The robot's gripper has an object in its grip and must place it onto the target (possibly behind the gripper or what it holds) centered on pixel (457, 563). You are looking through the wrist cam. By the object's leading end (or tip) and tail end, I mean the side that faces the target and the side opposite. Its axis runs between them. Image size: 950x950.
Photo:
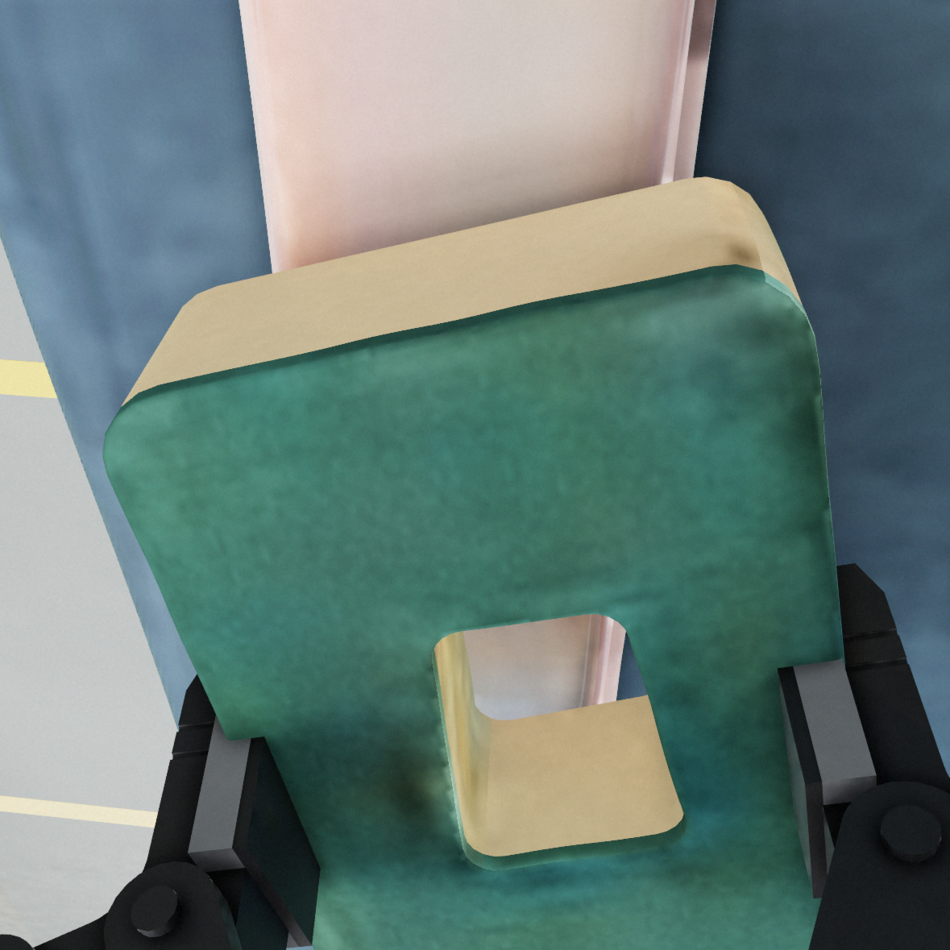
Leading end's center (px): (533, 612)
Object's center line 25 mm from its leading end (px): (532, 744)
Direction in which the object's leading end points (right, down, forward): [0.07, -0.55, 0.84]
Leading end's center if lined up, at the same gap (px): (447, 629)
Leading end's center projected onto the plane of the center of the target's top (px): (538, 545)

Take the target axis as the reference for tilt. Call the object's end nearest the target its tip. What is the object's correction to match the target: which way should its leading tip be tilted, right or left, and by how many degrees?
Right, 2 degrees

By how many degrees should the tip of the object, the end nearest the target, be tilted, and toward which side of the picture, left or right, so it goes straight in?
2° to the right

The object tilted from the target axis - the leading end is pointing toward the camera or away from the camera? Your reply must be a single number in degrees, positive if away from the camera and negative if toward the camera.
+10

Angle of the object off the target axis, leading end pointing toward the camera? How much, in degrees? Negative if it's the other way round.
-10

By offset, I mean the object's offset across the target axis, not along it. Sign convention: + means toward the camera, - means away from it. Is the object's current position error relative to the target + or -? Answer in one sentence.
The error is +.

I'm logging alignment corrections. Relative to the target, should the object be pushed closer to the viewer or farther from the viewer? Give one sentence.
It should be pushed farther from the viewer.

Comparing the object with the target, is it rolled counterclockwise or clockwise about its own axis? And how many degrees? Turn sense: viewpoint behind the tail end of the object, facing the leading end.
Counterclockwise, 15 degrees

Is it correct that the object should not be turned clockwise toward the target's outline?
No

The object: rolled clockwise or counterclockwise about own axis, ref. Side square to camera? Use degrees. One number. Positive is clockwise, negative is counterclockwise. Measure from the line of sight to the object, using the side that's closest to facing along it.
-12
